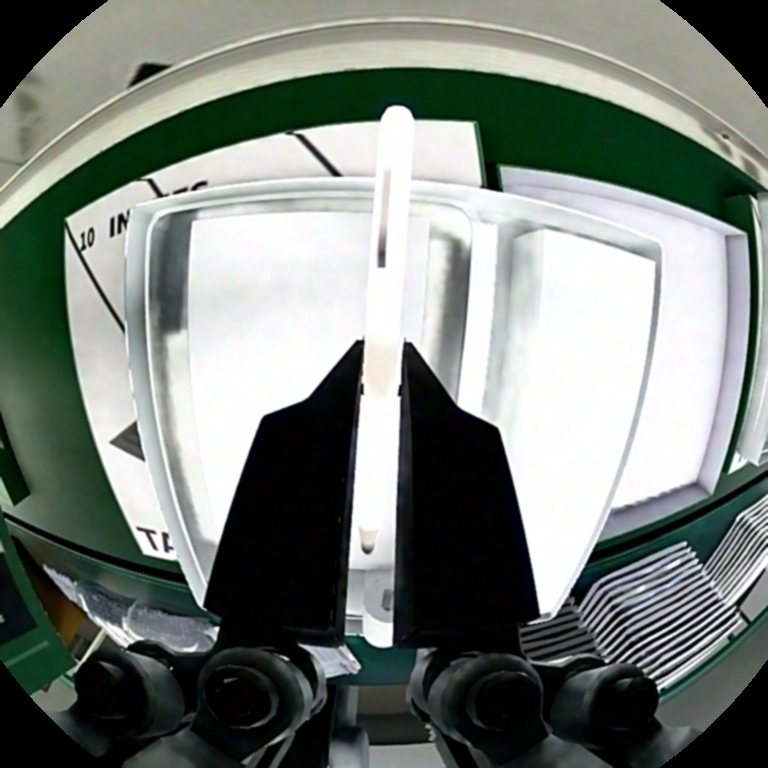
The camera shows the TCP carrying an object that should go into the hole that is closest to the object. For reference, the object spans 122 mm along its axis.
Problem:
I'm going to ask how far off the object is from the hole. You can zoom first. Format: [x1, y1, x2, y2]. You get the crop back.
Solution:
[280, 490, 430, 640]
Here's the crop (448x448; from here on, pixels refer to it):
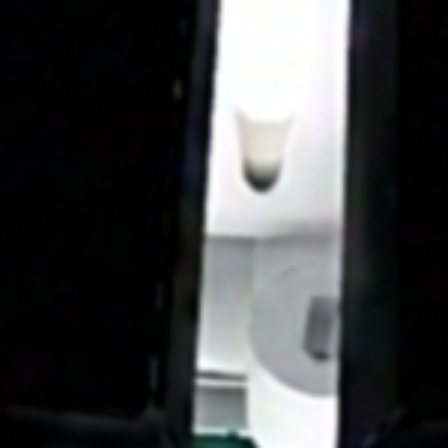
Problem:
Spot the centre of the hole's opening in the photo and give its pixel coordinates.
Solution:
(328, 327)
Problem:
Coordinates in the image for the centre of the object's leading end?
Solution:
(261, 184)
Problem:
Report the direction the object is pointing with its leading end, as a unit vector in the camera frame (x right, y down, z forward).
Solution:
[-0.07, 0.95, 0.32]
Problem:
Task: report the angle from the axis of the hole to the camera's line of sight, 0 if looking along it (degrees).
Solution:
20°
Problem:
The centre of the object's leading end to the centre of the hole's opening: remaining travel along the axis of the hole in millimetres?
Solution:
25.1 mm
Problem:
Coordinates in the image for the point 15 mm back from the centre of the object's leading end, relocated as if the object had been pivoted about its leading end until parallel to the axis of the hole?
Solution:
(263, 113)
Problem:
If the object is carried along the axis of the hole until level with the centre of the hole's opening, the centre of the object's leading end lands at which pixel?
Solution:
(258, 269)
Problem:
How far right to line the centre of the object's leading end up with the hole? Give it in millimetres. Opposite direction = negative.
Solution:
9.4
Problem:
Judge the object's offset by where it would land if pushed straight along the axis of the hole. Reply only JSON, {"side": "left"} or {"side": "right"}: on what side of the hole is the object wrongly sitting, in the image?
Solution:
{"side": "left"}
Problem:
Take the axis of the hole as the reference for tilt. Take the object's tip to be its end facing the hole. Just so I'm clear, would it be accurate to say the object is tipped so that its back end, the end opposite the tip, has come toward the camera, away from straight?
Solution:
No
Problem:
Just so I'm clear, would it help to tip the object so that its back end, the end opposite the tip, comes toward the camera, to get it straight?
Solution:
Yes
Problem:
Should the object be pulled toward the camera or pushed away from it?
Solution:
pulled
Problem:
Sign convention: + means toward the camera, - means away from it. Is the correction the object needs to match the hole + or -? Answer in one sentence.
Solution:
The correction is +.
